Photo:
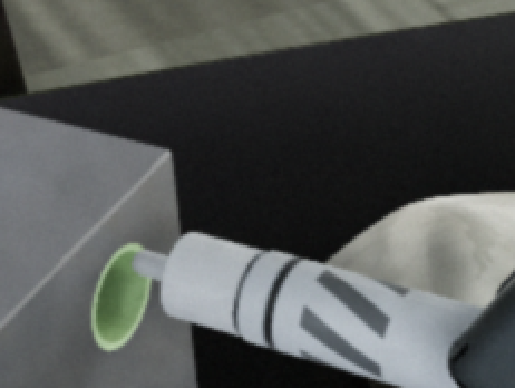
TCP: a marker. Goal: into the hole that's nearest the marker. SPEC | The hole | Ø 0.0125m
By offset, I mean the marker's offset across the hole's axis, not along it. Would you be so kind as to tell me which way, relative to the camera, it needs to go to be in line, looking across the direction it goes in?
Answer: Away from the camera

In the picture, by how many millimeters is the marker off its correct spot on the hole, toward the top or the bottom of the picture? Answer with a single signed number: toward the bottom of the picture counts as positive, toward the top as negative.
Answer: -5.0 mm

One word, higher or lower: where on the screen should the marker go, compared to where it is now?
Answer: lower

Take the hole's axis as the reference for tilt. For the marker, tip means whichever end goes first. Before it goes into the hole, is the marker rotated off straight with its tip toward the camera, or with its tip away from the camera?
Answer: It's rotated with its tip toward the camera.

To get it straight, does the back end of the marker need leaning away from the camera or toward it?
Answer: Toward the camera

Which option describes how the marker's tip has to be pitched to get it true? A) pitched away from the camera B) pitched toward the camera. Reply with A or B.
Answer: A
